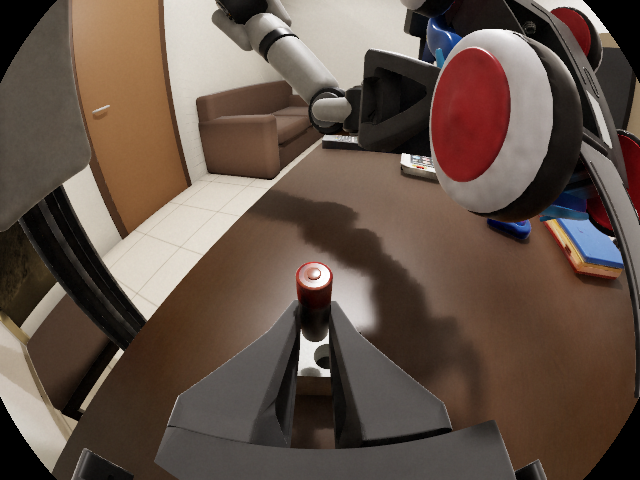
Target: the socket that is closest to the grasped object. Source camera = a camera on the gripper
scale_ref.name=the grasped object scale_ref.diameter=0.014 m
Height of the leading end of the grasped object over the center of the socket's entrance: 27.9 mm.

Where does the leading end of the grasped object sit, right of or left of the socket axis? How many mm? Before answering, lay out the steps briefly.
Leading end at (315, 330), socket at (328, 356)
Gap along the axis ≈ 27.9 mm
Pushed straight in, it lands at (315, 351)
Its miss has a component of 12.5 px left
Scale that way ≈ 1.62 px/mm
Offset = 12.5 / 1.62 = 7.7 mm
Answer: left, 7.7 mm

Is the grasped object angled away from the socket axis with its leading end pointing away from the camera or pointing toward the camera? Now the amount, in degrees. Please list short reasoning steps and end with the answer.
If it were straight, the grasped object would be seen about 29° from end-on
It's seen about 25° from end-on
Its upper end leans 29 - 25 = 4° toward the camera, so its leading end points away from the camera
Answer: away, 4 degrees

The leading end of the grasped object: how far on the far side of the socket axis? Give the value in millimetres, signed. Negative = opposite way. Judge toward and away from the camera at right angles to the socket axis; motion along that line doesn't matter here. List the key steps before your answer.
Leading end at (315, 330), socket at (328, 356)
Gap along the axis ≈ 27.9 mm
Pushed straight in, it lands at (315, 351)
Its miss has a component of 4.2 px away from the camera
Scale that way ≈ 1.43 px/mm
Offset = 4.2 / 1.43 = 2.9 mm
Answer: 2.9
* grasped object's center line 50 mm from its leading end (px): (314, 273)
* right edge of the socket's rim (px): (342, 356)
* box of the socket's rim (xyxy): [313, 343, 342, 369]
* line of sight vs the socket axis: 23 degrees
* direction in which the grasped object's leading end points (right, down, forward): [-0.01, 0.72, 0.69]
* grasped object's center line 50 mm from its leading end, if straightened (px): (312, 265)
